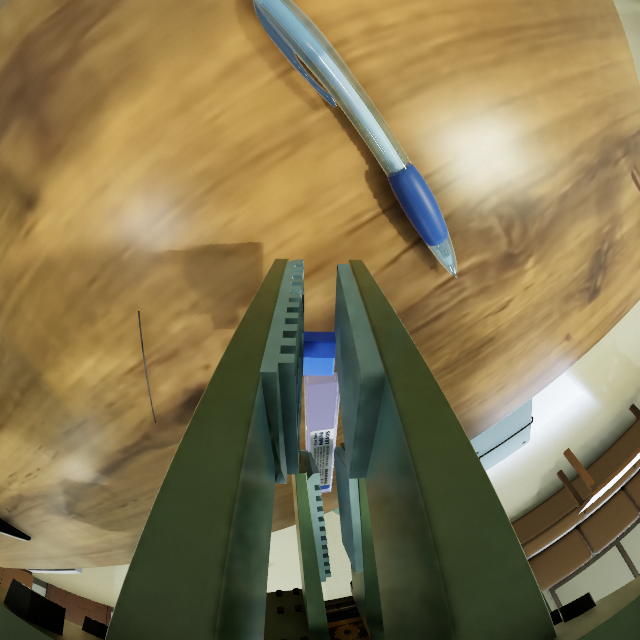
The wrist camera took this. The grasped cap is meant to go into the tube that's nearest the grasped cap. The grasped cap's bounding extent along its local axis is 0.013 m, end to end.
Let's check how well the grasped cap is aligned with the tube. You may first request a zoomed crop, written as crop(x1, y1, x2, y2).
crop(280, 300, 380, 400)
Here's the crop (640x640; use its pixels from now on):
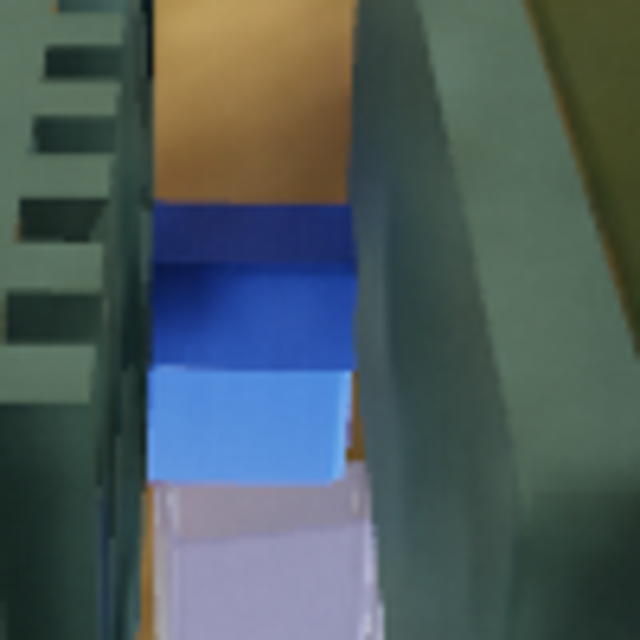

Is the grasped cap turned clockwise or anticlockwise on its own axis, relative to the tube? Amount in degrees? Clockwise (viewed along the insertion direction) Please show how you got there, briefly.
Across its leading end, its midline runs from (133,458) to (343,460)
Matched to the tube, that would run from (134,471) to (340,447)
So it's rolled about 10° clockwise
Answer: Clockwise, 10°

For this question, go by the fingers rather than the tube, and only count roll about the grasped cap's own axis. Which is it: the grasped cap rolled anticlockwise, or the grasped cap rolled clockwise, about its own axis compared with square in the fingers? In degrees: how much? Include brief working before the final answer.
Across its leading end, its midline runs from (133,458) to (343,460)
Square in the fingers, that would run from (133,459) to (343,459)
So it's rolled about 0°
Answer: 0°

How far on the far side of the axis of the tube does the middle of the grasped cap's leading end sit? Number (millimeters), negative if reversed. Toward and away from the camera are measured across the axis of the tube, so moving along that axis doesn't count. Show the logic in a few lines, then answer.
Leading end at (238,459), tube at (271,503)
Gap along the axis ≈ 4.2 mm
Pushed straight in, it lands at (237,528)
Its miss has a component of 25.4 px nearer to the camera
Scale that way ≈ 14.56 px/mm
Offset = 25.4 / 14.56 = 1.7 mm
Answer: -1.7
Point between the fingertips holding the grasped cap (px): (243,23)
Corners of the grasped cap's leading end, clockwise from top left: (135,431), (341,433), (344,487), (132,485)
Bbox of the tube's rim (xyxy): [164, 465, 380, 542]
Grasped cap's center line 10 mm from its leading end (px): (241,284)
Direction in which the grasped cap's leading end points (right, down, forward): [-0.02, 0.83, 0.56]
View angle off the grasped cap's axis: 47°
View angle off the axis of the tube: 48°
